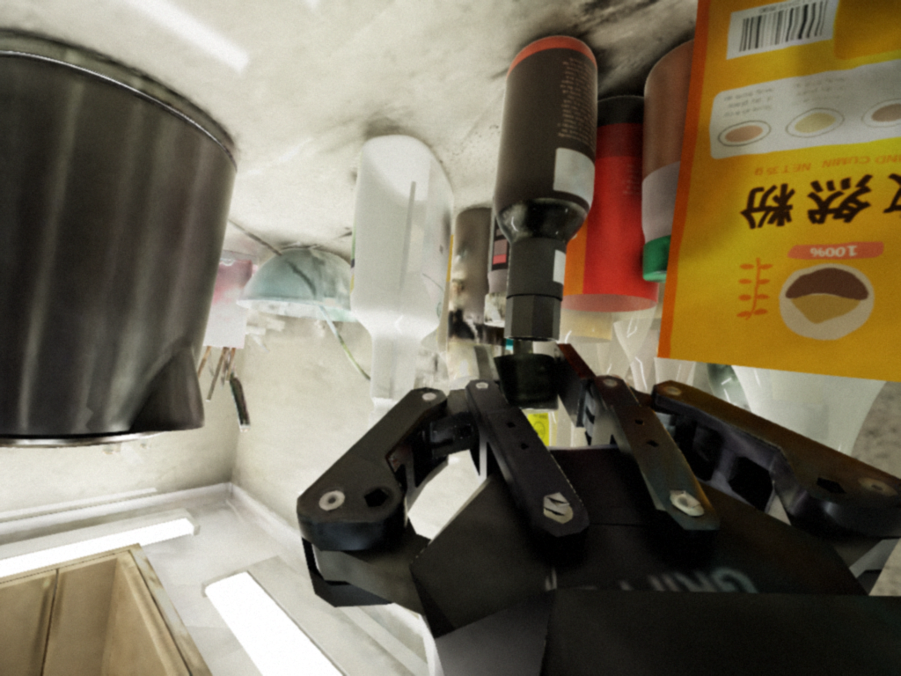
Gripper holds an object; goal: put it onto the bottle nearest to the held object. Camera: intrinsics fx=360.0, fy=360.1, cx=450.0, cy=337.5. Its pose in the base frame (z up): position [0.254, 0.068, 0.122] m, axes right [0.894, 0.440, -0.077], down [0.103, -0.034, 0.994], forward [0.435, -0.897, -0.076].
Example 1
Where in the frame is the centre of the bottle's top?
(530,339)
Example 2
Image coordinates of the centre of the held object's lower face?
(518,360)
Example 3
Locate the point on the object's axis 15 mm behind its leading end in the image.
(521,392)
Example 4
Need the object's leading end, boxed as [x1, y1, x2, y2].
[484, 352, 554, 367]
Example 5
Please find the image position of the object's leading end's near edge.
(517,353)
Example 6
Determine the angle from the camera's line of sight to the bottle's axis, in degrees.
85
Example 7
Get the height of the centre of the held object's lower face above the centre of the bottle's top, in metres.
0.0125
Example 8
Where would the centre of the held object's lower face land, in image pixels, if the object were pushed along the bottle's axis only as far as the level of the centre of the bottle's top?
(520,335)
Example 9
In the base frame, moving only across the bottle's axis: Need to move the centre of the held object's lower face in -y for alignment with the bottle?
Yes
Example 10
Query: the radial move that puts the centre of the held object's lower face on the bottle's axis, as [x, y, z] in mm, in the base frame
[14.9, -10.7, 0.0]
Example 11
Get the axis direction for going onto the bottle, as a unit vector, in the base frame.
[0.00, 0.00, -1.00]
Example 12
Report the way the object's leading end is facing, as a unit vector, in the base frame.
[-0.01, -0.22, -0.97]
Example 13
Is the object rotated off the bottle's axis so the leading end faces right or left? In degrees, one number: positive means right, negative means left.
-8
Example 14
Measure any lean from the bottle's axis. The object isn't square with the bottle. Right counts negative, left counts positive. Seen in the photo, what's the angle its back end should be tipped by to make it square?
8°
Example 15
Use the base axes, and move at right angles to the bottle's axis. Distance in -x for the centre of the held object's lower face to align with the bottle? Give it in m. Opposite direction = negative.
-0.0149
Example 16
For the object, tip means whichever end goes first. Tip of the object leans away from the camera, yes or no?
Yes
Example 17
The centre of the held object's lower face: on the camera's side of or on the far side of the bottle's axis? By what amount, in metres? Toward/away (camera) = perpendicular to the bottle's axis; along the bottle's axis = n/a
Unclear from this view: somewhere between 0.0290 m to the camera's side and 0.0040 m to the camera's side. I'd look again from closer, or from another side.
